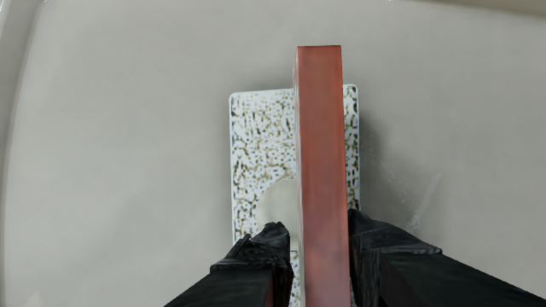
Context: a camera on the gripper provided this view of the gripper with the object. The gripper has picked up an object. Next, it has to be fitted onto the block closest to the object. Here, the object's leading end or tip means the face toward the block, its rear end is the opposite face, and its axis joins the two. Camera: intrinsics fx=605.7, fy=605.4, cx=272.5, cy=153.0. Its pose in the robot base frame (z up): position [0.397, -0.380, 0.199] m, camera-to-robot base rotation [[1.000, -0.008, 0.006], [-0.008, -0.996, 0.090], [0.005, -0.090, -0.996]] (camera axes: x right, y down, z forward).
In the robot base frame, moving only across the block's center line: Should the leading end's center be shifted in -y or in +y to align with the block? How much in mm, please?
+y, 1 mm
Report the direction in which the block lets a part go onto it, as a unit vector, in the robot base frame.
[0.00, 0.00, -1.00]
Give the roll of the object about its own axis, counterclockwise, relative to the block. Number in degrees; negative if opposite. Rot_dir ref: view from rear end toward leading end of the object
+1
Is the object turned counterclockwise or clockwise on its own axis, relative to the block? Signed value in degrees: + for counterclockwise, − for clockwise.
+1
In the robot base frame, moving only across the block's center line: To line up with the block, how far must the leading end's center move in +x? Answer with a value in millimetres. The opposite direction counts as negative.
-5
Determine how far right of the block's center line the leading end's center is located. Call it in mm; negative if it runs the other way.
+5
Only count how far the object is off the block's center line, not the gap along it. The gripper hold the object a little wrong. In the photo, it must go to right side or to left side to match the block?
Left side
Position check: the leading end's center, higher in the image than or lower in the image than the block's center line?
lower
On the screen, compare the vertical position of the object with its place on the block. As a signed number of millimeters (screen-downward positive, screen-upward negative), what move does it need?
-1 mm
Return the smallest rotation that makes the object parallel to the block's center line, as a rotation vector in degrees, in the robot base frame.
[0, 0, 0]
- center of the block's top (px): (295, 210)
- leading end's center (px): (316, 215)
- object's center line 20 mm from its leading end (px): (323, 217)
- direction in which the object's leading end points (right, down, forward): [0.00, 0.08, 1.00]
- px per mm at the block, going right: 3.5
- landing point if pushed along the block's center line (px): (311, 214)
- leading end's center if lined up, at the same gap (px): (298, 210)
